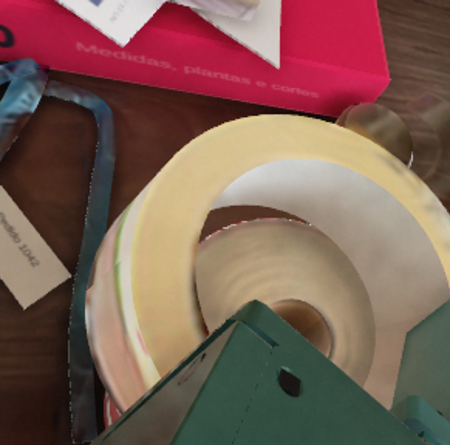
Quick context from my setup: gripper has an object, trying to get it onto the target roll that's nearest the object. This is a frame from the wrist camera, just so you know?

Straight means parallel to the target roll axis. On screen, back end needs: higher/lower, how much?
Higher, 3°
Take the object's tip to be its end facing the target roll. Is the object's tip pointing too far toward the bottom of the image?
No
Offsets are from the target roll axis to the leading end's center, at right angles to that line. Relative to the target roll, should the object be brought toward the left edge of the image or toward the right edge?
It should be brought toward the right edge.
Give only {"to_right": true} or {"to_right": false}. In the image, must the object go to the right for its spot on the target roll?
{"to_right": true}
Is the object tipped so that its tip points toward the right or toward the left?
Its tip points toward the left.
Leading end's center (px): [272, 315]
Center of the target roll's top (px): [296, 335]
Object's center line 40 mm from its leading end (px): [341, 280]
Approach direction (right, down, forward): [-0.49, 0.43, 0.76]
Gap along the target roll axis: 16 mm
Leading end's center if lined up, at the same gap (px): [314, 320]
